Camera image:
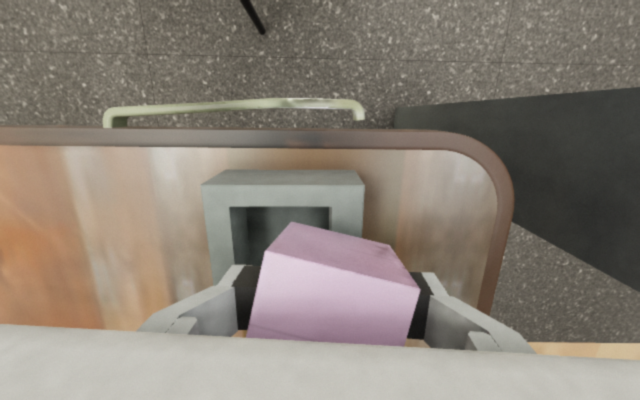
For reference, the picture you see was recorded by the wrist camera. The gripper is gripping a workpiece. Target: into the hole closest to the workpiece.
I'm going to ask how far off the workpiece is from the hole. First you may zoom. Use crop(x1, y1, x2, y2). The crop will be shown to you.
crop(110, 60, 450, 400)
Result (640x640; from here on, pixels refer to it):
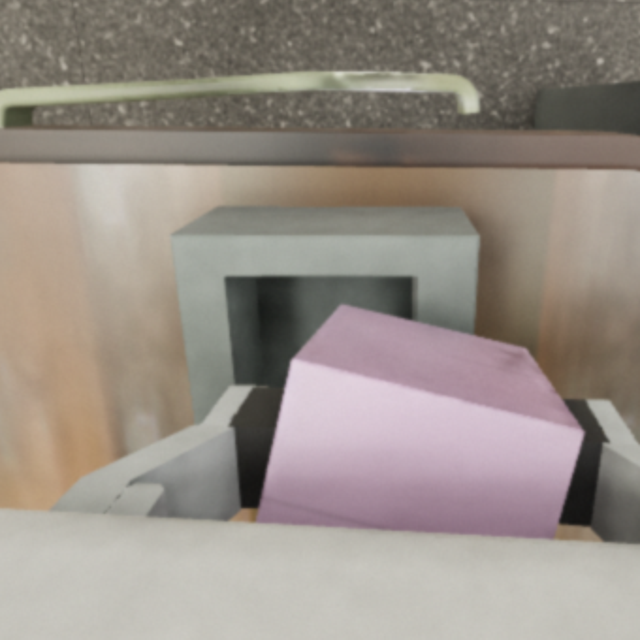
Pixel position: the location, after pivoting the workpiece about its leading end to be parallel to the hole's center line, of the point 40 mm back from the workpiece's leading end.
(419, 539)
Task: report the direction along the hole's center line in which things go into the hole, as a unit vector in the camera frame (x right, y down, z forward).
[-0.01, -0.30, 0.95]
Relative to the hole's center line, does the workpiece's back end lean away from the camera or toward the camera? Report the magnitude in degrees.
toward, 11°
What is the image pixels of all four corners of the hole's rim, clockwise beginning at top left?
(223, 275), (417, 275), (414, 441), (240, 441)
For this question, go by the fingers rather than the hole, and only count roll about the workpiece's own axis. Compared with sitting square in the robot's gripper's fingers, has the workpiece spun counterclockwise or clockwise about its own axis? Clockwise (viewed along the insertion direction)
clockwise
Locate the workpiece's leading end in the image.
(411, 415)
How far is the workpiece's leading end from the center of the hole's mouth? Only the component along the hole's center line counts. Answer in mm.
9.8 mm
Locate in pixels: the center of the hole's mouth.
(324, 363)
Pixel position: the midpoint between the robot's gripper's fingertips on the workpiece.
(415, 418)
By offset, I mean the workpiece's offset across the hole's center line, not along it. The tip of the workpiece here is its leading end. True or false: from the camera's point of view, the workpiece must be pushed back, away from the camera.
False
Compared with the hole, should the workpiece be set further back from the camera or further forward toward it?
Further forward
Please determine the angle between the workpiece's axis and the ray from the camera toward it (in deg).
23°
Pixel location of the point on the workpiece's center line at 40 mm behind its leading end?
(405, 501)
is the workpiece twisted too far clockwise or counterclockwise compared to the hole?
clockwise
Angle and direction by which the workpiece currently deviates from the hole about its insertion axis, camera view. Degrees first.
13° clockwise
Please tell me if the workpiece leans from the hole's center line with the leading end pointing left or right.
right
